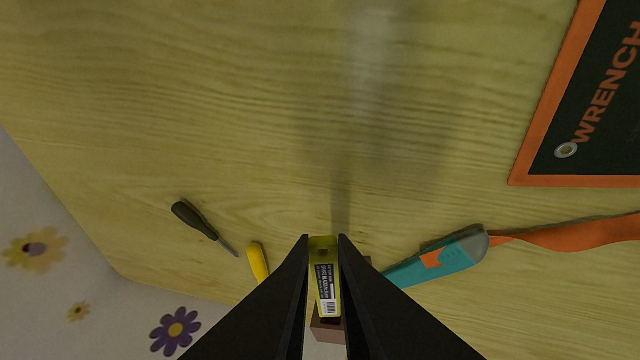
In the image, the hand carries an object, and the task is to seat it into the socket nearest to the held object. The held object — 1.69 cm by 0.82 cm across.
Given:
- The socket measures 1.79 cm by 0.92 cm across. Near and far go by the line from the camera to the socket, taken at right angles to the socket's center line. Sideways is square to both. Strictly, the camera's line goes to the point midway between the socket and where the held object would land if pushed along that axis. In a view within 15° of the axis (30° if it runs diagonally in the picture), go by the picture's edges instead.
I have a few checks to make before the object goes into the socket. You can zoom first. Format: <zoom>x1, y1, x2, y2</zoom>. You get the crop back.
<zoom>260, 250, 370, 360</zoom>
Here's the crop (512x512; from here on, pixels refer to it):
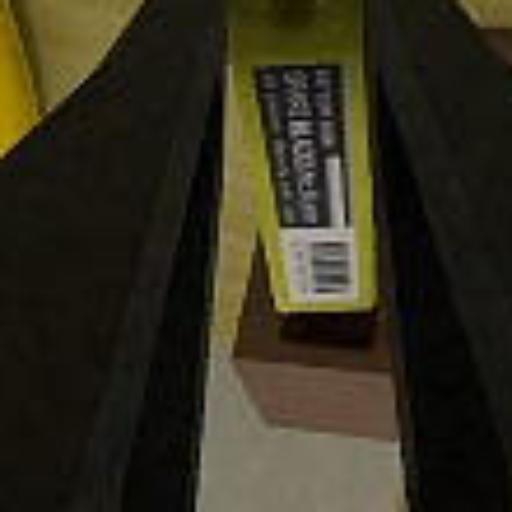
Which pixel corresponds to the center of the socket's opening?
[329, 320]
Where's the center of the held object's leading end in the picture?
[324, 286]
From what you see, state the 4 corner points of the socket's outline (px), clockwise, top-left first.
[287, 290], [379, 298], [373, 351], [278, 342]
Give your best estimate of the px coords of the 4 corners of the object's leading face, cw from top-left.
[275, 263], [371, 259], [375, 310], [276, 314]
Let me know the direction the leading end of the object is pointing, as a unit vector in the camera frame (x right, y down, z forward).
[0.07, 0.74, 0.67]
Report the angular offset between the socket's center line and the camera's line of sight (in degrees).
29
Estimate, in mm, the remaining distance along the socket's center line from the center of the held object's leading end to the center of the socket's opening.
18.4 mm
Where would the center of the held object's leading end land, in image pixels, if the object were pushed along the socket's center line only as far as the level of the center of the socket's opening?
[346, 340]
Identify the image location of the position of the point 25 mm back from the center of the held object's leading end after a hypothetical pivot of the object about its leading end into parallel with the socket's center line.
[291, 203]
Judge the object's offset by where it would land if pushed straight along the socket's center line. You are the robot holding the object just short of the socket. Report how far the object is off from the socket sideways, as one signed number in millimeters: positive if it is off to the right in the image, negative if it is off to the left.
+1.5 mm
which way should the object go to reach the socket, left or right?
left
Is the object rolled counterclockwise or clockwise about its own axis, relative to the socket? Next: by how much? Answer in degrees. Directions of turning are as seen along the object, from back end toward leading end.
11° counterclockwise
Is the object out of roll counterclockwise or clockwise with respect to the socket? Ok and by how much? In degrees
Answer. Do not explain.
11° counterclockwise
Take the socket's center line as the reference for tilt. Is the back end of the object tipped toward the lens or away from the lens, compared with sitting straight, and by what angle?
Toward the lens, 14°
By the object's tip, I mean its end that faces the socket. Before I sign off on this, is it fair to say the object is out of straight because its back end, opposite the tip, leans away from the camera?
No
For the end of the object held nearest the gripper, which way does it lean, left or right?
right
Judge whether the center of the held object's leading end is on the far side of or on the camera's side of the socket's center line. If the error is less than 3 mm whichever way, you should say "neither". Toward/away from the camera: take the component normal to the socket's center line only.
Camera's side
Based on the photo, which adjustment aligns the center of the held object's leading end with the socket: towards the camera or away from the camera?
Away
